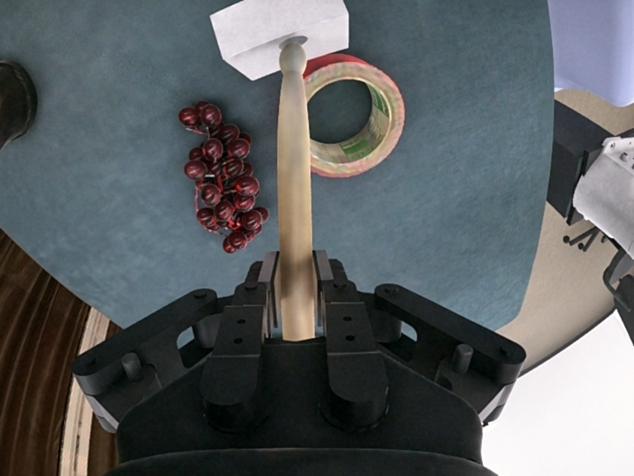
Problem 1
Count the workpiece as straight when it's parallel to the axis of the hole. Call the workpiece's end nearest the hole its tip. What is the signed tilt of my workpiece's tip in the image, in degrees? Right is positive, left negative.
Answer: 16°
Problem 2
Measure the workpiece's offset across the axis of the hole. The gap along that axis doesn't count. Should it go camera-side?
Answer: No.
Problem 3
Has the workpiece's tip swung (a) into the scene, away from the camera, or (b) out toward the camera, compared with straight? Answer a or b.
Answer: a
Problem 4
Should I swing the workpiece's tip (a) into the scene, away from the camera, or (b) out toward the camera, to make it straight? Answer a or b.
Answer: b
